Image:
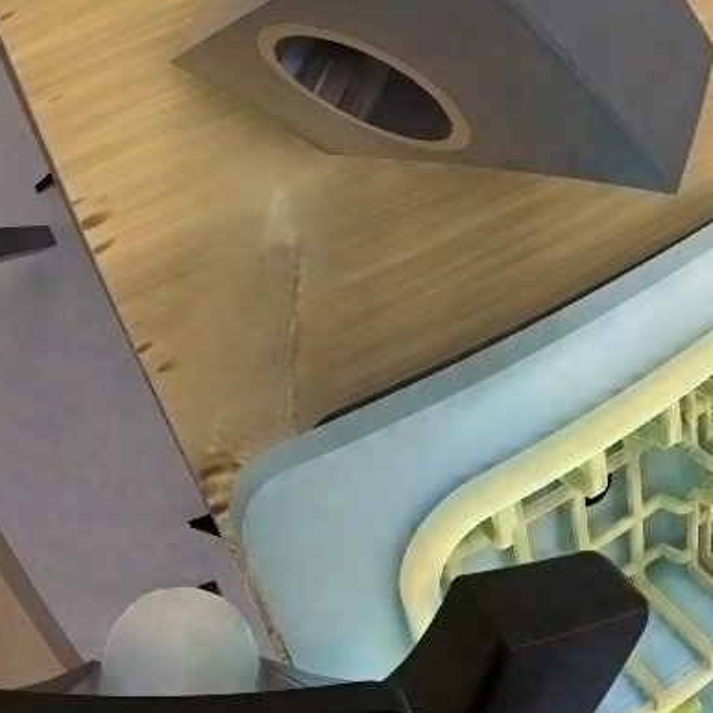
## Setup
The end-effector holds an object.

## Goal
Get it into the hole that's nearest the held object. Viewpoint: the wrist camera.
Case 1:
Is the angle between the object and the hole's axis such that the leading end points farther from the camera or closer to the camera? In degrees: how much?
Closer, 13 degrees
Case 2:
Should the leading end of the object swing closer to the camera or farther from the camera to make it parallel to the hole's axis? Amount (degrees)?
Farther, 13 degrees
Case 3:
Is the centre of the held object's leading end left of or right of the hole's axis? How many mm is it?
Right, 19.5 mm
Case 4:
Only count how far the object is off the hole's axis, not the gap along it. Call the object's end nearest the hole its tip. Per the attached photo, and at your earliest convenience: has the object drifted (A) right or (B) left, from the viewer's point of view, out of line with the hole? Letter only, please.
A
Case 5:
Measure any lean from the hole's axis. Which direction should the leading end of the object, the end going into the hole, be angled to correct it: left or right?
right
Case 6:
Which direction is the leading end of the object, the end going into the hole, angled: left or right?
left
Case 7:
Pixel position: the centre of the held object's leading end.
(186,608)
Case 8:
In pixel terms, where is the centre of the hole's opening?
(361,91)
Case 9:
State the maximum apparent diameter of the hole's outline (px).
197 px
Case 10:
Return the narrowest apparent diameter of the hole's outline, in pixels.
63 px
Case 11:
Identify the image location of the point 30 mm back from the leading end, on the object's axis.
(179,689)
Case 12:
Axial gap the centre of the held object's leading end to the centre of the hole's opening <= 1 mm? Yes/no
No
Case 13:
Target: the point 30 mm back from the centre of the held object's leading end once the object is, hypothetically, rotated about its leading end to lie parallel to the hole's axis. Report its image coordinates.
(132,689)
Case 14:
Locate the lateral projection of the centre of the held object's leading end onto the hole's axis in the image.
(111,568)
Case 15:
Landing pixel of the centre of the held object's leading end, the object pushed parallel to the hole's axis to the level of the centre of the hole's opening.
(448,136)
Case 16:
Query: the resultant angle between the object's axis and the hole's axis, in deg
24 degrees
